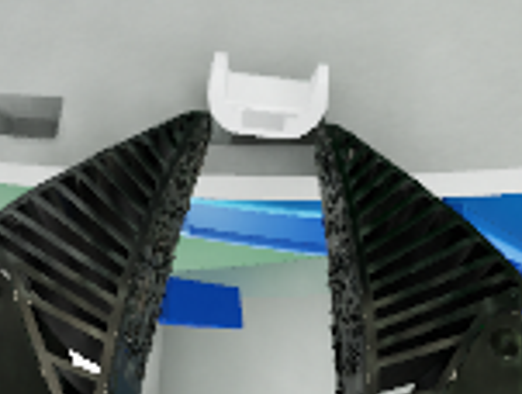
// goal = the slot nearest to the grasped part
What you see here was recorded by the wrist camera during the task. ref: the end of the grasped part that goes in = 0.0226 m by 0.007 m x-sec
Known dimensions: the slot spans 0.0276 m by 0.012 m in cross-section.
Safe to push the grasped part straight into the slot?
Not yet. Tilt the grasped part's tail end 16 deg left and 3 deg toward the top of the picture, pivoting on its leading end. Twist it 2 deg counterclockwise, as seen from its tail end. Shift the grasped part 2 mm toward the top of the picture. Then slide it straight in.
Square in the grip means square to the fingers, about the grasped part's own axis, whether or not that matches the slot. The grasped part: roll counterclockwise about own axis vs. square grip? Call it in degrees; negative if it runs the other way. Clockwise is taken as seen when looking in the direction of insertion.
-1
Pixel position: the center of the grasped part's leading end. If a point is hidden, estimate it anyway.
(262, 122)
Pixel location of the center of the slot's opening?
(266, 121)
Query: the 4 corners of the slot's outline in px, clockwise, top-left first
(211, 97), (326, 95), (325, 145), (206, 145)
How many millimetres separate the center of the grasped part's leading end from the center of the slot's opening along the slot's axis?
5 mm
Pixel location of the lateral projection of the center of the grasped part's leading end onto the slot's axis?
(261, 114)
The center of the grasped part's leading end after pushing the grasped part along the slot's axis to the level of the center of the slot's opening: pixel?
(267, 129)
